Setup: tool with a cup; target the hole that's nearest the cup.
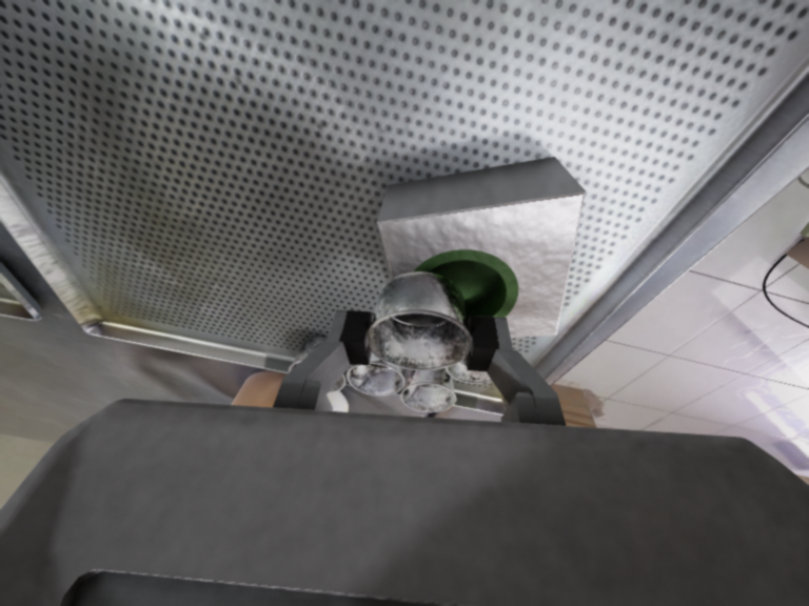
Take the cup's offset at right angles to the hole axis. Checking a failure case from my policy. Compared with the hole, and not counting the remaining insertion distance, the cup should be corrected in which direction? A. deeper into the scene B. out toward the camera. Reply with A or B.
A
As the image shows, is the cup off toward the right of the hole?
No
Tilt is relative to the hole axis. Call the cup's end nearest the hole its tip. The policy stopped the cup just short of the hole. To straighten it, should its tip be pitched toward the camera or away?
Its tip should be pitched away from the camera.
